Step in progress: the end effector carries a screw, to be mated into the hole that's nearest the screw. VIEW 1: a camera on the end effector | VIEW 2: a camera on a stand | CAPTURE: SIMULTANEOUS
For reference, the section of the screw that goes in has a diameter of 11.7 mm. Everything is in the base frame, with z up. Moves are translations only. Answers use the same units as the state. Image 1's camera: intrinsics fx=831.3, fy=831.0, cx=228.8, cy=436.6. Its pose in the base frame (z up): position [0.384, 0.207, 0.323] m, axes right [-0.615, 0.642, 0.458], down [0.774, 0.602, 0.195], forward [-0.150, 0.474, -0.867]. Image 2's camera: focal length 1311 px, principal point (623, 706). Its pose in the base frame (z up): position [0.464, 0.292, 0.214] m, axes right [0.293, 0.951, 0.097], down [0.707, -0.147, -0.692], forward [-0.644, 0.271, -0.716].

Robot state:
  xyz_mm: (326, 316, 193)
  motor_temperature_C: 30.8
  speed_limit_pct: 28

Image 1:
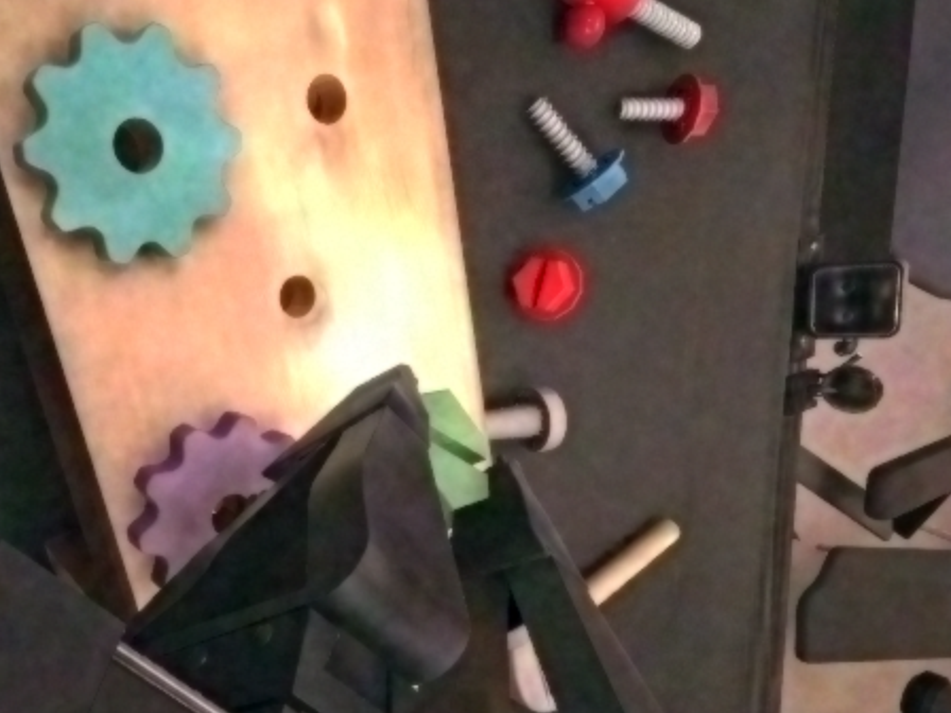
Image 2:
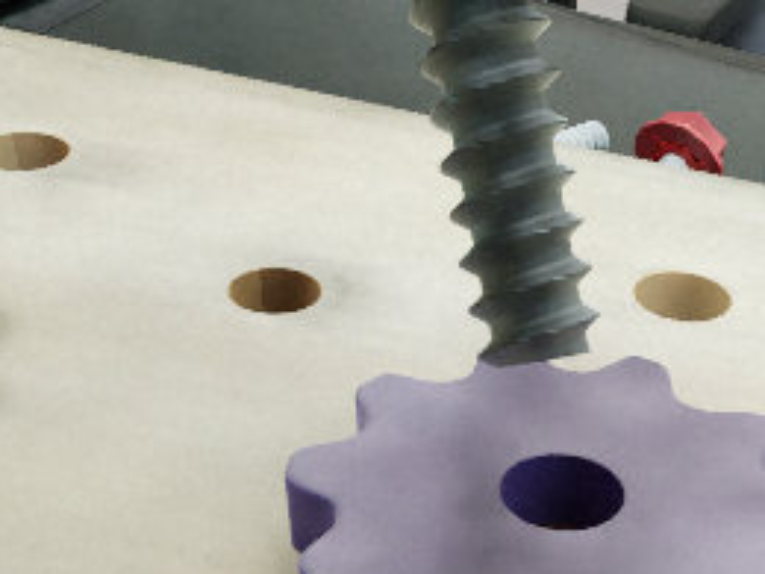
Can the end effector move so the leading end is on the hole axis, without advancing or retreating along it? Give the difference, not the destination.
(3, 2, 0)

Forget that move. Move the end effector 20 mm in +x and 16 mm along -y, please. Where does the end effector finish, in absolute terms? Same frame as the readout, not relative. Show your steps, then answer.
Now at (326, 316, 193)
Move by (20, -16, 0)
x: 326 + 20 = 346
y: 316 - 16 = 300
z: 193 + 0 = 193
Answer: (346, 300, 193)
